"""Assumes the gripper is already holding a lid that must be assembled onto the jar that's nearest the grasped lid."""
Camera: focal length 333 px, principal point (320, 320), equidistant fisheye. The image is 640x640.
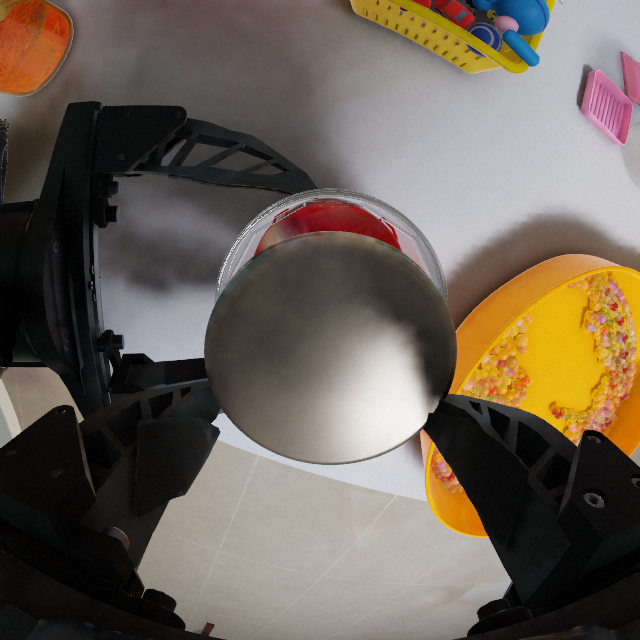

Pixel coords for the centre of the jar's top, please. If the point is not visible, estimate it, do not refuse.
(332, 315)
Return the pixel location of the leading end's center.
(330, 358)
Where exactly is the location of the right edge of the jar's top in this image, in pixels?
(449, 307)
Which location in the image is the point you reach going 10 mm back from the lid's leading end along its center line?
(330, 372)
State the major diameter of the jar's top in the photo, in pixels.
236 px
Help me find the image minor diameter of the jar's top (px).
224 px
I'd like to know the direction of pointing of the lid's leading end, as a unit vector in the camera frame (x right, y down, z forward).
[0.03, -0.34, 0.94]
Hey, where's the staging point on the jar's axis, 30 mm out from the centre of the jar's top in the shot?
(336, 354)
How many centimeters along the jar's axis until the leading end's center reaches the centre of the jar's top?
0.37 cm
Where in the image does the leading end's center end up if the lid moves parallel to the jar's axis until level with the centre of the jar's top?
(330, 353)
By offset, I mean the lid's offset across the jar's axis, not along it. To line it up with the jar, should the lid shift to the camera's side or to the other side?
the camera's side
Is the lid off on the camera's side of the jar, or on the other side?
the other side
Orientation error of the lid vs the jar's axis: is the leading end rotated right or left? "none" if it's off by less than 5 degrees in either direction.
none
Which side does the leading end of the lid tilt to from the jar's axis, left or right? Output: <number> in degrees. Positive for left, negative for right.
-1
